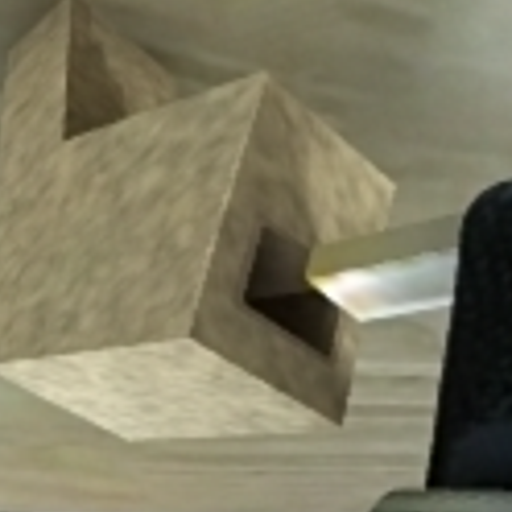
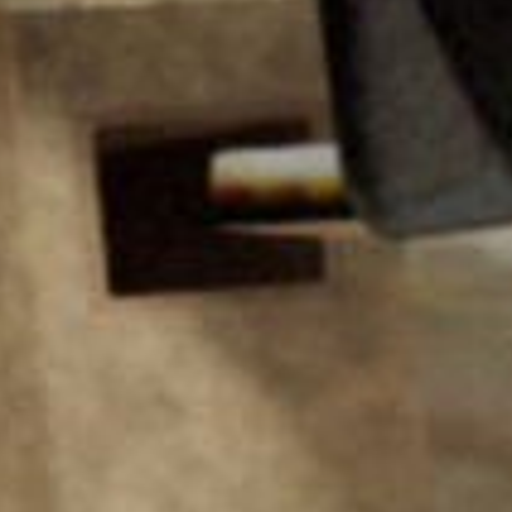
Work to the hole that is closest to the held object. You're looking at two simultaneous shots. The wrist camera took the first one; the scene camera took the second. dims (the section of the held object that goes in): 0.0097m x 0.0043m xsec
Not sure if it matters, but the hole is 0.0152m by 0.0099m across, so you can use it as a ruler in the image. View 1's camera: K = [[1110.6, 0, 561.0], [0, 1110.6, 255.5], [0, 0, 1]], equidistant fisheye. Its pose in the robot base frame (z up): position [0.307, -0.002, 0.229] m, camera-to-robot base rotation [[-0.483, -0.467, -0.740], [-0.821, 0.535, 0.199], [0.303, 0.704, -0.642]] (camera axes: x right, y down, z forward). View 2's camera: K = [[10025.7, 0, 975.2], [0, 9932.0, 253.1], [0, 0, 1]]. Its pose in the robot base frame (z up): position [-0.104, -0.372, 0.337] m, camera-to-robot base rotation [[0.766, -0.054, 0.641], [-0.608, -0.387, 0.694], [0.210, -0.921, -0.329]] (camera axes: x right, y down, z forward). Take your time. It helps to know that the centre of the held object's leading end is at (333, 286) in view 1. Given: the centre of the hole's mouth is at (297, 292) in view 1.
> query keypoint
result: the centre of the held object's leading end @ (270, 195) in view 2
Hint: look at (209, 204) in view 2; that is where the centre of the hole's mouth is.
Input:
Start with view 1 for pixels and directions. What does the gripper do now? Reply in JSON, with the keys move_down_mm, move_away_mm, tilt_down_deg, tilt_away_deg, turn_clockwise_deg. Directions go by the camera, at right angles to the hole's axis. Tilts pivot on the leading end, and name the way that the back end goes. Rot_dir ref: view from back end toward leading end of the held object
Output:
{"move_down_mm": 0.1, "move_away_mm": 0.1, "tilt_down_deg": 2, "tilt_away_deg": -3, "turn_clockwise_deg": -6}
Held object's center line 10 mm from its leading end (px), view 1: (406, 270)
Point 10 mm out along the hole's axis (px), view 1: (363, 282)
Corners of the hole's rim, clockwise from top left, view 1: (263, 223), (346, 284), (329, 359), (241, 302)
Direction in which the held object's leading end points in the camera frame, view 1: [-0.88, 0.18, 0.43]
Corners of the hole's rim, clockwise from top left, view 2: (90, 126), (308, 112), (327, 282), (108, 298)
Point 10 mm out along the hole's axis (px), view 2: (312, 186)
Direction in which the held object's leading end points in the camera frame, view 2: [-0.62, 0.03, 0.78]
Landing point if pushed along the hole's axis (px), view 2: (211, 205)
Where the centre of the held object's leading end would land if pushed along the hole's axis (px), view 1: (296, 292)
